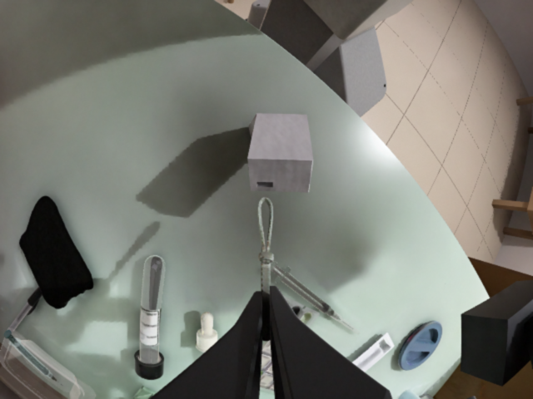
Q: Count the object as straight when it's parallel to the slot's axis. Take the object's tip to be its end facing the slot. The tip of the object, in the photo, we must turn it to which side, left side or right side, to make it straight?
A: right
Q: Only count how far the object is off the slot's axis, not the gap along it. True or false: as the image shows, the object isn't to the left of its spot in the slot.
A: True
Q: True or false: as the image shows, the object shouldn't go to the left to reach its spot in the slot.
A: False
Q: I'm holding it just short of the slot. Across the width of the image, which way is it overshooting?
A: To the right.
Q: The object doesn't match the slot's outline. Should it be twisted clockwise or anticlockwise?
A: anticlockwise
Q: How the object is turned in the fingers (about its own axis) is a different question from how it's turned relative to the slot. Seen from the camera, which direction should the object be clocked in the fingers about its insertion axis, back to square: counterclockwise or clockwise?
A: counterclockwise
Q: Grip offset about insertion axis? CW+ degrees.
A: +11°
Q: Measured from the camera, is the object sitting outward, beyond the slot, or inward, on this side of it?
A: Outward
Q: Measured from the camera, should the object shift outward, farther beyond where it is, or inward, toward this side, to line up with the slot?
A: Inward
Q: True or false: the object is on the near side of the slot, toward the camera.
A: False
